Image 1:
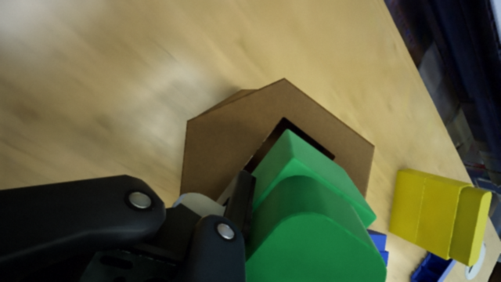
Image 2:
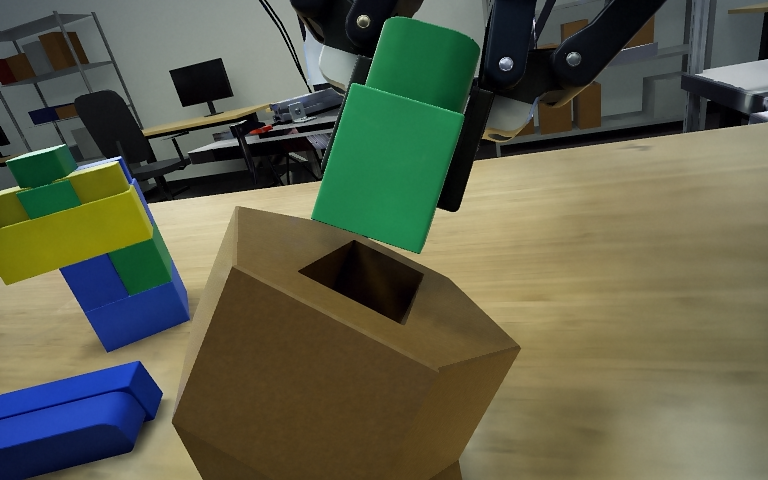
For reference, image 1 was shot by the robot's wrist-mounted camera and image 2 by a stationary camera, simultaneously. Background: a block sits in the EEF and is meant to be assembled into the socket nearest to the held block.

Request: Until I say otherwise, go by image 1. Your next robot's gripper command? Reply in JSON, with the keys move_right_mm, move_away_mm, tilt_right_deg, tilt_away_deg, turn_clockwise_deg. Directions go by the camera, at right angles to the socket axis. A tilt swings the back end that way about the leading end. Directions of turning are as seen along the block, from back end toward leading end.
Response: {"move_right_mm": -2.9, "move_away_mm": -3.5, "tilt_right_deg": -4, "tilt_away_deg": -9, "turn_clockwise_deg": 1}
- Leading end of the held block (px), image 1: (272, 201)
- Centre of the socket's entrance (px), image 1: (269, 185)
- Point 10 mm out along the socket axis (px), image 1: (267, 191)
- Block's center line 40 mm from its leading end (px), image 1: (270, 264)
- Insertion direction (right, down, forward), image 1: [0.14, -0.09, 0.99]
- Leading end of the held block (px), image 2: (379, 233)
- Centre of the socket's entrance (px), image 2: (373, 273)
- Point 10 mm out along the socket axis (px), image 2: (385, 246)
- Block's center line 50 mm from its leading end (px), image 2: (424, 89)
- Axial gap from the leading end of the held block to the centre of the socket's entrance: 12.7 mm
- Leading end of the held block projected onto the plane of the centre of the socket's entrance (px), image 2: (364, 266)
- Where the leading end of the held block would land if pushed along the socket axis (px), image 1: (273, 193)
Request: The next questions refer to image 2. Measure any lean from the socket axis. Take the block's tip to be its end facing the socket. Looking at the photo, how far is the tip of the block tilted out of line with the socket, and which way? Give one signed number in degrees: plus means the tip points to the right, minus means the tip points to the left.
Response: 7°
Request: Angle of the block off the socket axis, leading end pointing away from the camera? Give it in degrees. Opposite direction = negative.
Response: -7
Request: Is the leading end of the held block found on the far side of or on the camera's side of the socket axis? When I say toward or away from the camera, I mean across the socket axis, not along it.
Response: Far side
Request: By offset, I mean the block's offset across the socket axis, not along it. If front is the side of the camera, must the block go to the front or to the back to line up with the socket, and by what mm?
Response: To the front, 2.2 mm.
